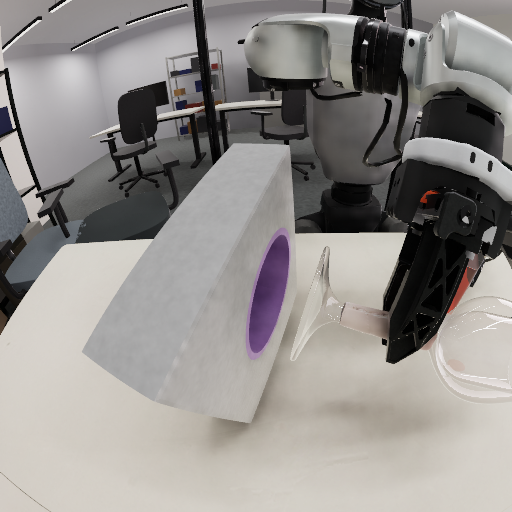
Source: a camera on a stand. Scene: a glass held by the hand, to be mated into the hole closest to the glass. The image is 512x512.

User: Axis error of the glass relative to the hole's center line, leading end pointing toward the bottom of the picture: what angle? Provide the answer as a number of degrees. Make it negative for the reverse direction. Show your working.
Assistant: Leading end at [309, 303]
50 mm back along its center line: [390, 326]
If it were straight, that would be at [392, 320]
The difference has a component of 6.5 px toward the bottom of the picture
At about 1.75 px/mm, that's 6.5 / 1.75 = 3.7 mm
Its back end leans asin(3.7 / 50) = 4° that way, so its leading end points toward the top of the picture
Answer: -4
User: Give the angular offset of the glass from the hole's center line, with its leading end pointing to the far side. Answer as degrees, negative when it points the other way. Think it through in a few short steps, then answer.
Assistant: If it were straight, the glass would be seen about 85° from end-on
It's seen about 87° from end-on
Its back end leans 87 - 85 = 2° to the far side, so its leading end points to the near side
Answer: -2
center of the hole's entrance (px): [272, 294]
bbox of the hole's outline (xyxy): [248, 234, 289, 353]
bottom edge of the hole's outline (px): [258, 352]
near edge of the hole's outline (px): [254, 290]
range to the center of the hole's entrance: 15.0 cm
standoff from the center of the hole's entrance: 22.7 mm
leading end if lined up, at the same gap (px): [309, 303]
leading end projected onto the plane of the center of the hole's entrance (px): [272, 295]
